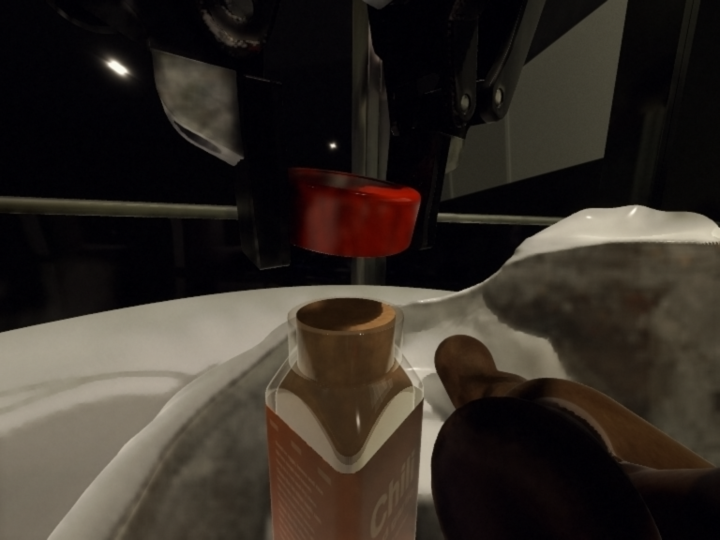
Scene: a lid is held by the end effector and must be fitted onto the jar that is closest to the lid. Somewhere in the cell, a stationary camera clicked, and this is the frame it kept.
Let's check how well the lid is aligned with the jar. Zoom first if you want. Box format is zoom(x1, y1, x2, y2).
zoom(210, 140, 470, 400)
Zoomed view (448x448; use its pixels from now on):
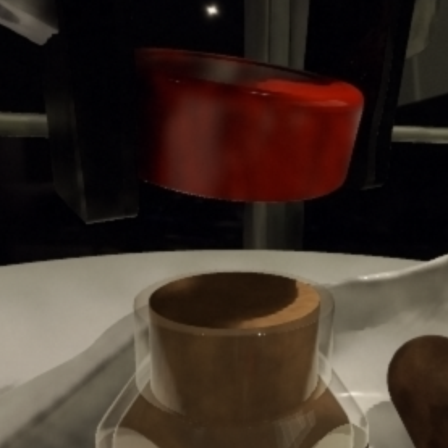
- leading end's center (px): (228, 153)
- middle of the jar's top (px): (235, 293)
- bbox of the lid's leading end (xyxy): [102, 122, 345, 203]
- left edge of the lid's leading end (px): (105, 137)
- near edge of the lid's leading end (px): (221, 200)
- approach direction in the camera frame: [-0.02, 0.99, 0.16]
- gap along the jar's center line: 26.8 mm
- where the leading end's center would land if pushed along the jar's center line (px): (227, 291)
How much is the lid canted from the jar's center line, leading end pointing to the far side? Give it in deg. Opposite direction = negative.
17.5
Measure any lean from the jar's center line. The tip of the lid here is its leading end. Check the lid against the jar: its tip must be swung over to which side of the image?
Right
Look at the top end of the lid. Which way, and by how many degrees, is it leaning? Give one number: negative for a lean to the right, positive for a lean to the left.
-6.7°
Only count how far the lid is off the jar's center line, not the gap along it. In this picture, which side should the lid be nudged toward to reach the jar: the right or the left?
It should be nudged toward the right.
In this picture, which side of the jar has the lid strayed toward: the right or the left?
It has strayed toward the left.
